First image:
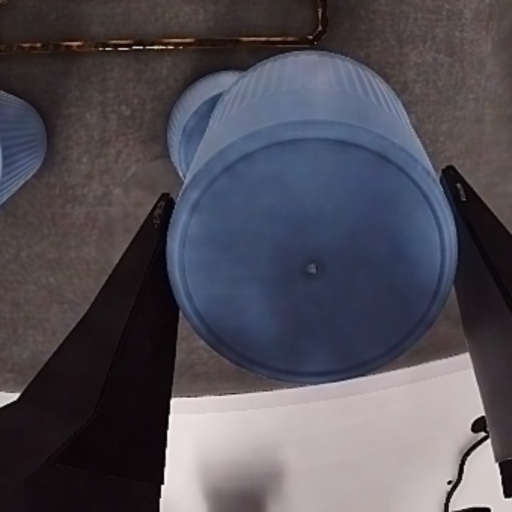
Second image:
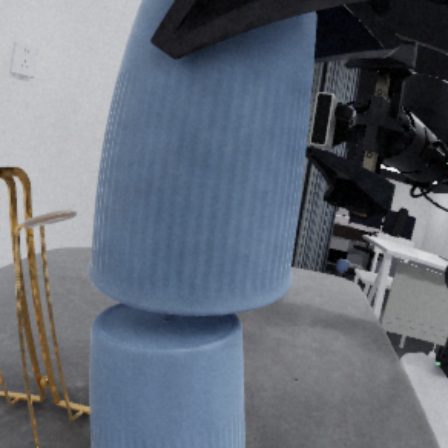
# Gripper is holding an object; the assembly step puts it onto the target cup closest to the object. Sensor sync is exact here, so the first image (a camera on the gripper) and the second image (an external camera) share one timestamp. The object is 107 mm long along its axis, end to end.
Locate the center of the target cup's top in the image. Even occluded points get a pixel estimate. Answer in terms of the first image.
(244, 154)
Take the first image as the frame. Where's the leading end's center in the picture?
(309, 157)
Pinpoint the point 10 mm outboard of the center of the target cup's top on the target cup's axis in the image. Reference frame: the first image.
(246, 156)
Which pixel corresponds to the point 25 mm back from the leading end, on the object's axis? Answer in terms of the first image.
(309, 171)
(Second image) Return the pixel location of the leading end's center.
(191, 263)
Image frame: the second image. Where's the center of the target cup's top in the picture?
(166, 317)
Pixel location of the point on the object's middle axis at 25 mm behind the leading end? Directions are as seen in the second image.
(197, 206)
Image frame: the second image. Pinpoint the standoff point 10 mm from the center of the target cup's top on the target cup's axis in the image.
(167, 292)
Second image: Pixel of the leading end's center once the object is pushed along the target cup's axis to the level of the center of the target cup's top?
(188, 299)
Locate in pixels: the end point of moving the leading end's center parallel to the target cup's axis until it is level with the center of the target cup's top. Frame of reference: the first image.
(301, 152)
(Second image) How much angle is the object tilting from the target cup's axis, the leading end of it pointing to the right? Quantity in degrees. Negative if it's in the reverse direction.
-1
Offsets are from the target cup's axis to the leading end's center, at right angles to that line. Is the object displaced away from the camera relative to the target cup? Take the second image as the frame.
Yes
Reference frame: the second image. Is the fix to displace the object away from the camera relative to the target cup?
No
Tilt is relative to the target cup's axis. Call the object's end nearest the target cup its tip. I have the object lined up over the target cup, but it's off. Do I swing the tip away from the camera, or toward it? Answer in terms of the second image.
Toward the camera.
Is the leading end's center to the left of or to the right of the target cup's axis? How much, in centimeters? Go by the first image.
2.45 cm right
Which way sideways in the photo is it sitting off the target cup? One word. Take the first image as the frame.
right
